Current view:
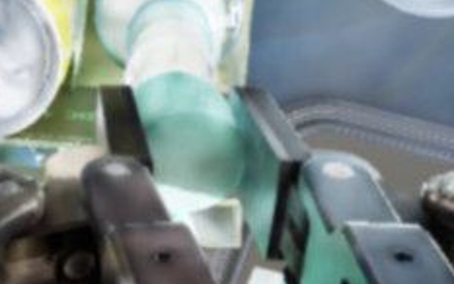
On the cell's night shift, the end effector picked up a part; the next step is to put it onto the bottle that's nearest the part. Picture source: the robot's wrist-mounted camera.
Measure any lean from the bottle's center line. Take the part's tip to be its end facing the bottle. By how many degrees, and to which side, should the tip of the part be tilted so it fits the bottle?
8° to the right

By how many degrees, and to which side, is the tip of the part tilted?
8° to the left
